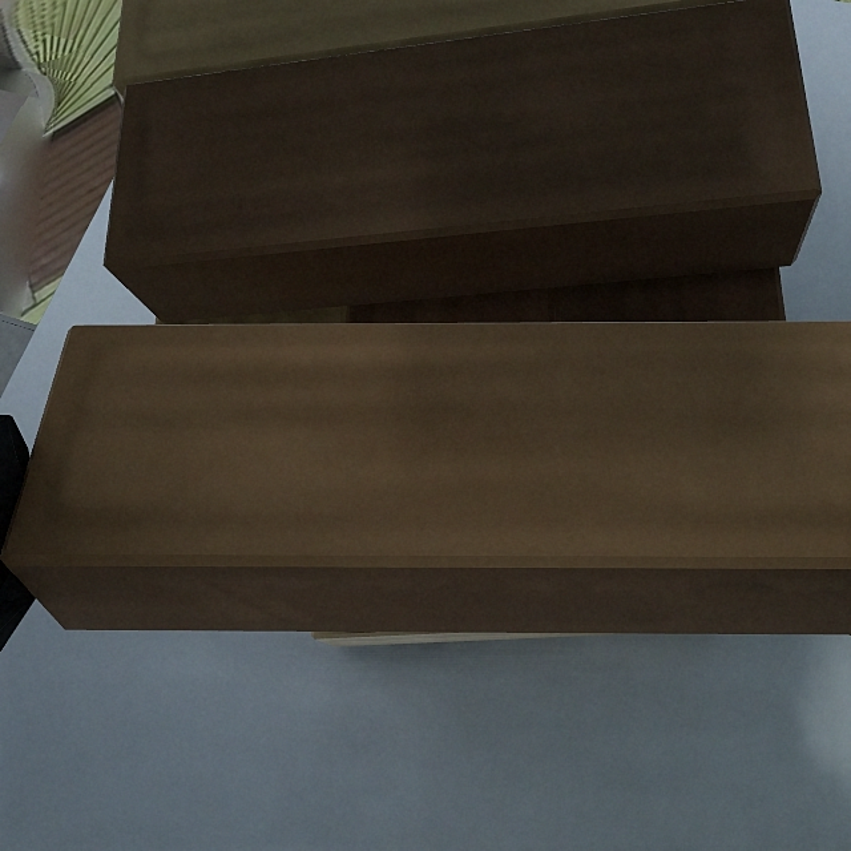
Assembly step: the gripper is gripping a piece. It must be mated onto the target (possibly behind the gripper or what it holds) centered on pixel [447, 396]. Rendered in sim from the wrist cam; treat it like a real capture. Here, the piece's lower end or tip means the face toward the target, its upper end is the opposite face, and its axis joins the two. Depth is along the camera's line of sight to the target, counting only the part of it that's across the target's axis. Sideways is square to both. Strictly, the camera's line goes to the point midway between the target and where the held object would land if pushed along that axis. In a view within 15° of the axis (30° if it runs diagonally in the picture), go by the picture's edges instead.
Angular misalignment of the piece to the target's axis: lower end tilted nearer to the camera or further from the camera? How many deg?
nearer, 10°
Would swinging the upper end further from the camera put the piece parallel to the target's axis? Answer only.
no
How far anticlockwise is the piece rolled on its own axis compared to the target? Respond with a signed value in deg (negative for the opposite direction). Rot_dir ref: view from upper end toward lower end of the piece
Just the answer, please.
+1
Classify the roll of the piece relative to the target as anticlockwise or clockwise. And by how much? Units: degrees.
anticlockwise, 1°
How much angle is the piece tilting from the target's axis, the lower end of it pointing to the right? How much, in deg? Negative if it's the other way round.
-14
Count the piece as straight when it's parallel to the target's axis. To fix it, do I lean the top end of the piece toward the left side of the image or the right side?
Left side
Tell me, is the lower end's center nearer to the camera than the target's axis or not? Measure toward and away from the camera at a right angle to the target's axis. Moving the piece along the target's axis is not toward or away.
yes
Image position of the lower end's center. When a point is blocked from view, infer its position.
(468,514)
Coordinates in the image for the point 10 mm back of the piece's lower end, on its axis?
(469,452)
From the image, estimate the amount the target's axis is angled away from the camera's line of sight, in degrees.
23°
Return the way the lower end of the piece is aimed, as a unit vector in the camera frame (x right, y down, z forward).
[0.03, 0.56, 0.83]
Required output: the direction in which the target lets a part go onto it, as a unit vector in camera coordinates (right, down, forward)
[0.18, 0.32, 0.93]
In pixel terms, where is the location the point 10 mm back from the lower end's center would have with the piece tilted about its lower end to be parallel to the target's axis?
(450,483)
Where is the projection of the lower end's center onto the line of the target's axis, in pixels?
(433,366)
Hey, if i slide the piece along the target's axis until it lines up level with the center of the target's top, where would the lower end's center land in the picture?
(480,533)
